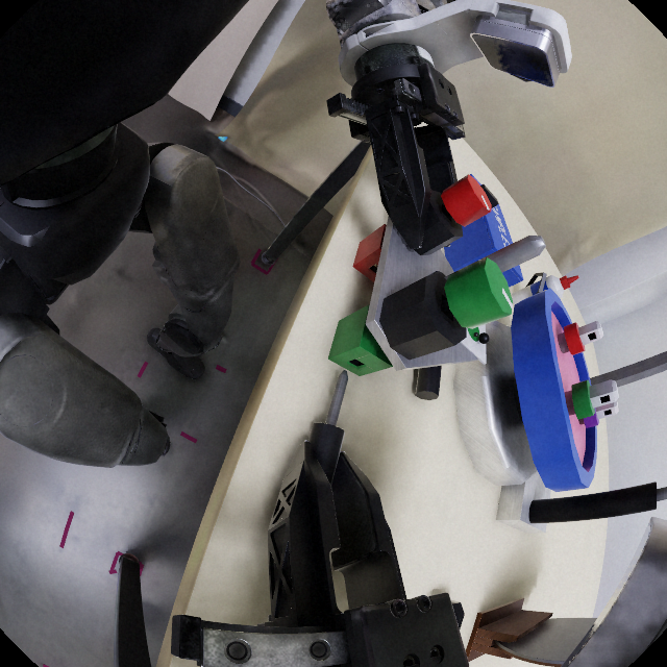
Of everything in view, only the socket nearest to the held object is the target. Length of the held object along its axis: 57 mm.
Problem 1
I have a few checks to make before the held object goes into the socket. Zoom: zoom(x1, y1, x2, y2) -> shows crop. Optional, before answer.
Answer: zoom(310, 340, 420, 450)
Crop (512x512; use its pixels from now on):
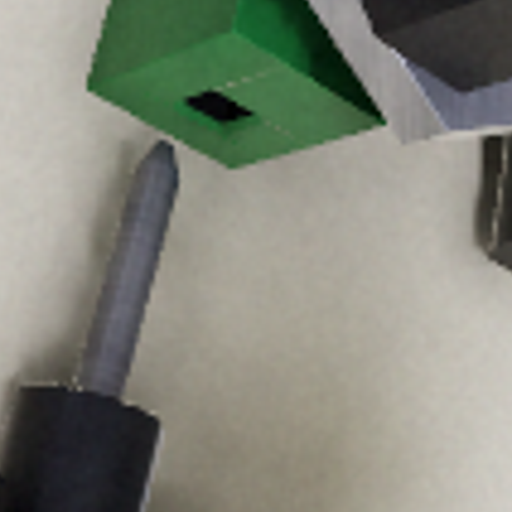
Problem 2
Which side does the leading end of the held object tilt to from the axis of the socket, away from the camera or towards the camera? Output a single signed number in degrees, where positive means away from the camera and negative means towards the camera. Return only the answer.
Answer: -1
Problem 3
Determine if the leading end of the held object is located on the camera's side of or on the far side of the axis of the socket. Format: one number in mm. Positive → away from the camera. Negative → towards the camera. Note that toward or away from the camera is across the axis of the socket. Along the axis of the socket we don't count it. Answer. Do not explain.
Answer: -1
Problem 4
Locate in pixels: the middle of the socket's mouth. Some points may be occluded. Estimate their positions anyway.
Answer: [217, 110]
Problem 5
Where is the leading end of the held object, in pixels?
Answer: [165, 142]
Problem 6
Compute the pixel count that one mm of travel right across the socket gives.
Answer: 9.3
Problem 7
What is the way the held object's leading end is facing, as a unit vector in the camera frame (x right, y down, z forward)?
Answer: [0.25, -0.83, 0.49]
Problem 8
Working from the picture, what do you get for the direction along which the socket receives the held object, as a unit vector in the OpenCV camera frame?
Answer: [0.25, -0.83, 0.51]
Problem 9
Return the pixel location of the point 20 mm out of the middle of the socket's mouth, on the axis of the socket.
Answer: [174, 282]
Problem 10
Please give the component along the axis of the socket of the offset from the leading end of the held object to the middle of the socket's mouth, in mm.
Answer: 6
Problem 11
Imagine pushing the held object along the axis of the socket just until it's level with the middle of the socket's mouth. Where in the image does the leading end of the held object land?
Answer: [177, 95]
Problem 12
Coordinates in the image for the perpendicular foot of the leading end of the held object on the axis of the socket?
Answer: [205, 157]
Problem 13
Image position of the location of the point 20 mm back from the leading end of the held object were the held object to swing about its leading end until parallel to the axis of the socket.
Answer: [118, 319]
